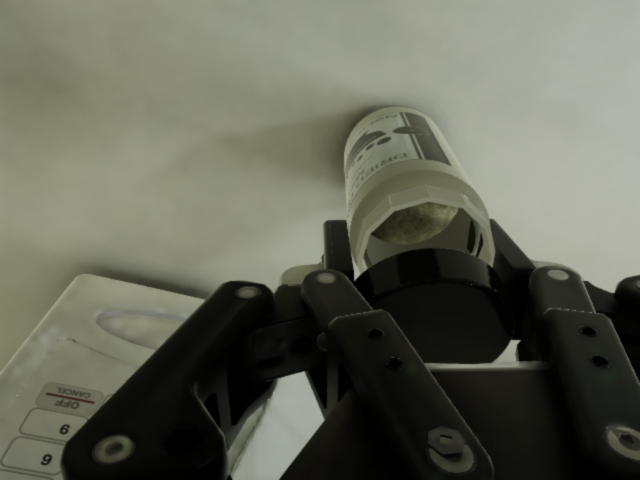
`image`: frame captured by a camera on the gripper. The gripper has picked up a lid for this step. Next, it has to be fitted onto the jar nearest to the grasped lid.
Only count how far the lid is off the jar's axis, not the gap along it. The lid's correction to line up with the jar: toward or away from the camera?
Toward
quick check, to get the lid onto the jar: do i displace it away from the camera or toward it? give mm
toward the camera, 10.3 mm
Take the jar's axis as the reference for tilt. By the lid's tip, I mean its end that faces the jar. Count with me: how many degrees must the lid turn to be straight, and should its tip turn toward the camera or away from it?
13 degrees, away from the camera.
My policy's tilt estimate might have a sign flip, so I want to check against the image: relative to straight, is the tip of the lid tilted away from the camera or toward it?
The tip is tilted toward the camera.
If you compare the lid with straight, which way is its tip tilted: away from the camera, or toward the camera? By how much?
Toward the camera, 13 degrees
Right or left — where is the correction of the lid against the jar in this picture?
Right
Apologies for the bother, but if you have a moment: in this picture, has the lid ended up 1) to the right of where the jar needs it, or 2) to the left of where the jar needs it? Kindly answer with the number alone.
2
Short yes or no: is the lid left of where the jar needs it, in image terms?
Yes
